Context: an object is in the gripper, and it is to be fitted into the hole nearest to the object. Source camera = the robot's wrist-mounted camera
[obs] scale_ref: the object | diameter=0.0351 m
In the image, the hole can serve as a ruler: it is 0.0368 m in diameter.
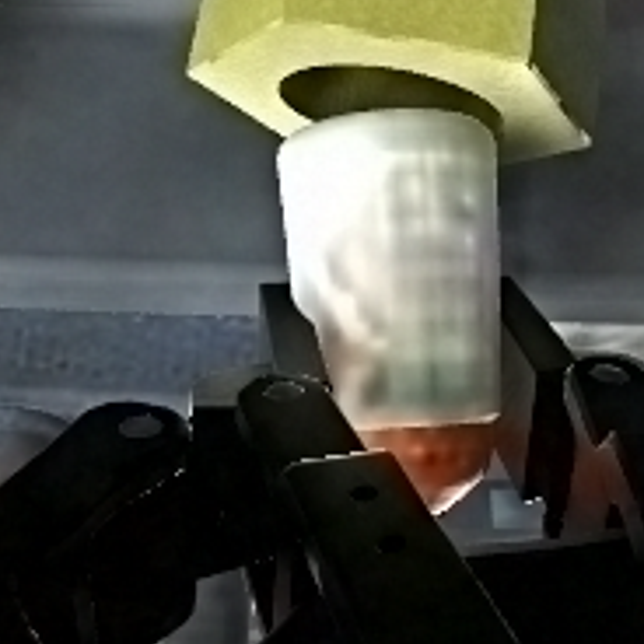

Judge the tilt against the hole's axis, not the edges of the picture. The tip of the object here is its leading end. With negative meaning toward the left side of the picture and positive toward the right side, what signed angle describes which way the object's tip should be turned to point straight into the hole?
+13.5°
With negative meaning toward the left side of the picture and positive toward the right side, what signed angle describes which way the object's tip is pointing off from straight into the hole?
-13.5°
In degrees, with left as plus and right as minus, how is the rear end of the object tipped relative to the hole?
-13.5°
